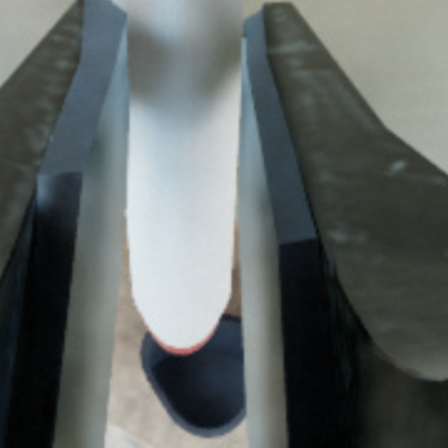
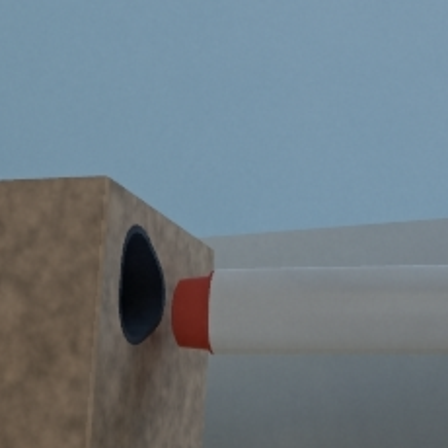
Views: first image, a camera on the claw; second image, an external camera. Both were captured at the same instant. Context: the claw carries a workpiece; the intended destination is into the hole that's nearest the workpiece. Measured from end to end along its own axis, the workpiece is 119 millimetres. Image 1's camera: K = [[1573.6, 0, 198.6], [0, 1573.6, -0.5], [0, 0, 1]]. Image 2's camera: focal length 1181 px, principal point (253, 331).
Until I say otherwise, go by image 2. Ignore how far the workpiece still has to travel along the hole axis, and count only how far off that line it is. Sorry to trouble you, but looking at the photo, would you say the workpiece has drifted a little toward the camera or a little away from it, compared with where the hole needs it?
away

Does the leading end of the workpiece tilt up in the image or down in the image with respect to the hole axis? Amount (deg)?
0°

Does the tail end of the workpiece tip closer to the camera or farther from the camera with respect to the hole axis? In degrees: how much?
3° farther

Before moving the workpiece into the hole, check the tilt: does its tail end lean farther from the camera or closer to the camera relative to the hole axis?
farther

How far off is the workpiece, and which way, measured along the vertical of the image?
3.9 mm toward the bottom

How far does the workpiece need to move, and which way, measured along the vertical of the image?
3.9 mm toward the top

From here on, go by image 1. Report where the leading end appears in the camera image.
(181, 317)

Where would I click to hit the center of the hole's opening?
(206, 368)

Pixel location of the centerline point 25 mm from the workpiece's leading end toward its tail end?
(180, 231)

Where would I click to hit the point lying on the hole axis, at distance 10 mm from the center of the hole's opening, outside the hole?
(211, 339)

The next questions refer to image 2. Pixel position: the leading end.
(179, 314)

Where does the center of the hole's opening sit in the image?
(141, 287)

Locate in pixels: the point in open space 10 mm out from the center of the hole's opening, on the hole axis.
(207, 286)

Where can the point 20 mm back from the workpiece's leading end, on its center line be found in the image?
(313, 313)

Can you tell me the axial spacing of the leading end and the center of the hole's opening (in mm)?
3.9

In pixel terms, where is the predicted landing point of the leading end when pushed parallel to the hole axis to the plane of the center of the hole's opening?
(154, 314)

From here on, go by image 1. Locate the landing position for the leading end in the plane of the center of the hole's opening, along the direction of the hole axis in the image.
(180, 329)

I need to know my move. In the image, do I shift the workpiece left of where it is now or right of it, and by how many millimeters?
Right of it, 4.1 mm
